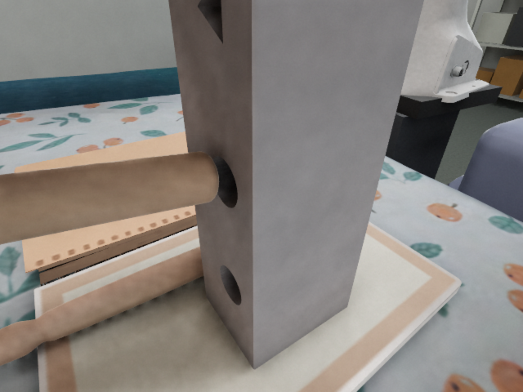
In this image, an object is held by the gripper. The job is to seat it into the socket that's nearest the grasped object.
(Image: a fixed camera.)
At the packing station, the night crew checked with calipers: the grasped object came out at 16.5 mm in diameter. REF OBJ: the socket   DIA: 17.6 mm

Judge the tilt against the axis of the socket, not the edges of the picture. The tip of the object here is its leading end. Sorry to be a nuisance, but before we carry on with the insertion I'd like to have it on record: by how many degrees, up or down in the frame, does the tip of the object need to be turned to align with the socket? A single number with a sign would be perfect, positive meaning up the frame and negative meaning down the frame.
+7.0°

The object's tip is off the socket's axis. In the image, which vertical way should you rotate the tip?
Up

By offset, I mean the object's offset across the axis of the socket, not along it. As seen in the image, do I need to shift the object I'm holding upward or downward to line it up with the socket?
downward

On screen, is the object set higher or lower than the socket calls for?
higher

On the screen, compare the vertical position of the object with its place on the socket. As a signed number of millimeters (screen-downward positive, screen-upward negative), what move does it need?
+3 mm
